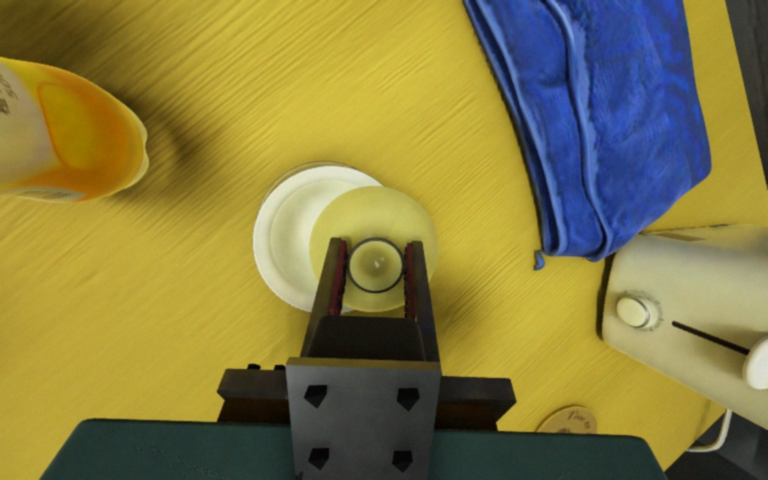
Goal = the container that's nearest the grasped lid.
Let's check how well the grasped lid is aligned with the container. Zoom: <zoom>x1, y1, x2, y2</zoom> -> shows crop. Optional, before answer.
<zoom>150, 20, 570, 440</zoom>
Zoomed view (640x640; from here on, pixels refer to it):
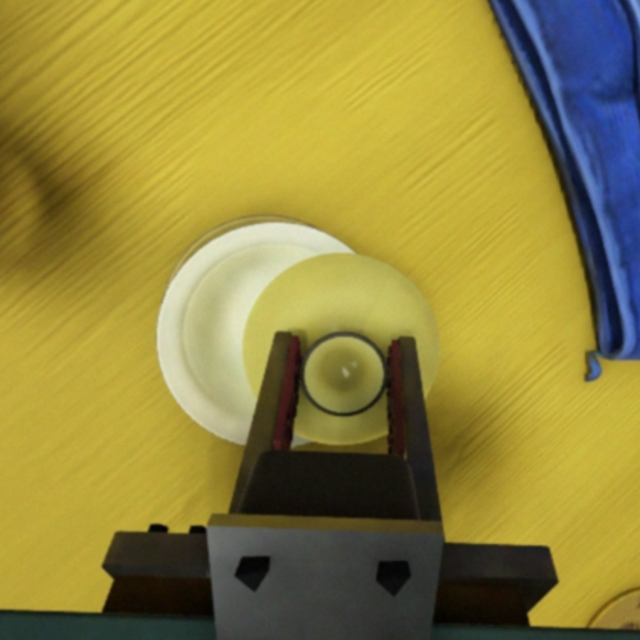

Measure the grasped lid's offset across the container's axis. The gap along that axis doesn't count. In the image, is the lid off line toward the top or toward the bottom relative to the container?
Toward the bottom

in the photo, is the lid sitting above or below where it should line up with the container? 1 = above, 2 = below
2

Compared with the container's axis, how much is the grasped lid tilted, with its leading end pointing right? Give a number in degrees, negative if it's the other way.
11.8

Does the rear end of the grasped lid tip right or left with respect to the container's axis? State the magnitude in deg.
Left, 11.8°

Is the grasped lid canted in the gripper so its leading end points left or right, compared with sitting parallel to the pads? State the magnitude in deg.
Left, 2.8°
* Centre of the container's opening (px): (281, 340)
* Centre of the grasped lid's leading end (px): (342, 352)
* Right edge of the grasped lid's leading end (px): (439, 350)
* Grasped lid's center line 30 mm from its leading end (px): (344, 374)
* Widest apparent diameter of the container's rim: 226 px
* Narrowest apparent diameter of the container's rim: 216 px
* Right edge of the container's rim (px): (388, 334)
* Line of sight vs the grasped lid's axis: 13.6°
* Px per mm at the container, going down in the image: 2.5

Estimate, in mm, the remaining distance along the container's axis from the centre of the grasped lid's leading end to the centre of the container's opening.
Hard to tell from nearly end-on: probably 5 to 24 mm. A look from the side would settle it.
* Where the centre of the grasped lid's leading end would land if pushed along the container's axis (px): (336, 346)
